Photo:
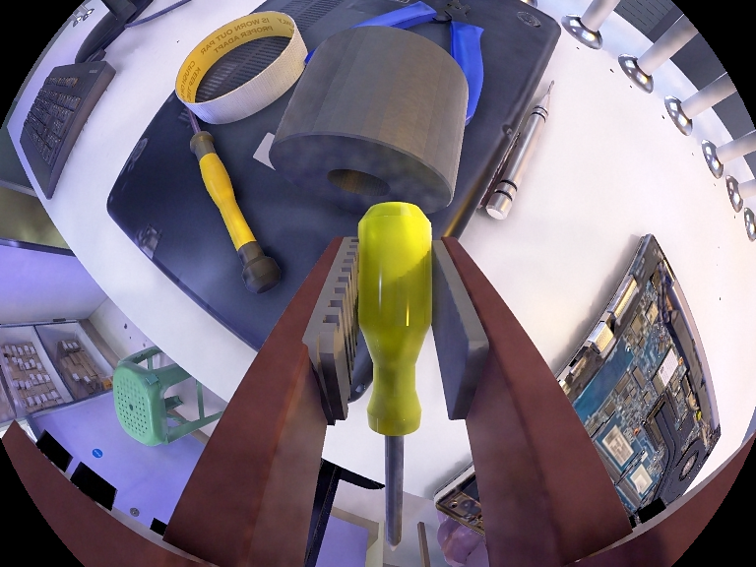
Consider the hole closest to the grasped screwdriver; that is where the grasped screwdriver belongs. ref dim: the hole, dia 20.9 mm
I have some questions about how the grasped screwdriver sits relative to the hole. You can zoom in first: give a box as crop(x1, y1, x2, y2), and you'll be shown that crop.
crop(200, 60, 600, 460)
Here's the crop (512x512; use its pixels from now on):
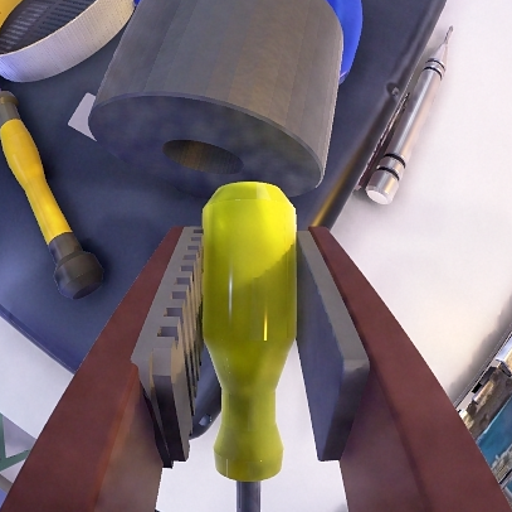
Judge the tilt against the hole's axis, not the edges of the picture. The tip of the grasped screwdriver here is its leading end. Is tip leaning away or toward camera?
away
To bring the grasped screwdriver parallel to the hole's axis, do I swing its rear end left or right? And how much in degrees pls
13° left
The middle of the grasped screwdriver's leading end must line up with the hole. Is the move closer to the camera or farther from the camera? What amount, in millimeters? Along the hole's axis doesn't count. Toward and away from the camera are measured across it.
13.9 mm farther
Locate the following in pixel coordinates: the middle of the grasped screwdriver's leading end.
(248, 191)
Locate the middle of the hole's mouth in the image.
(202, 158)
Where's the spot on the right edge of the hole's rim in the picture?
(243, 168)
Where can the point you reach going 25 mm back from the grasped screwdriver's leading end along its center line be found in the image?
(249, 314)
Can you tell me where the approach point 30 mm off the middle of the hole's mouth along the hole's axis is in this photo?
(172, 276)
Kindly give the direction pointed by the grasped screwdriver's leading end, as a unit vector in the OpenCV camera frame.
[0.00, -1.00, 0.04]
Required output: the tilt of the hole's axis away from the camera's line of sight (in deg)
70
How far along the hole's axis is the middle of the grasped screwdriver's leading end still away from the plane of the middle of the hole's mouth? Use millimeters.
9.6 mm
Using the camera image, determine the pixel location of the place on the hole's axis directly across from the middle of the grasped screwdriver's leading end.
(193, 194)
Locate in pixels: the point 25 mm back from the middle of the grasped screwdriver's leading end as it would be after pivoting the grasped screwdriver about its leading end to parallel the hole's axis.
(220, 311)
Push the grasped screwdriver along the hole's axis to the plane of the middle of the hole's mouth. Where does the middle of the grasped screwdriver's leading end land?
(258, 149)
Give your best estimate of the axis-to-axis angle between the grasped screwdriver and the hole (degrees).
13
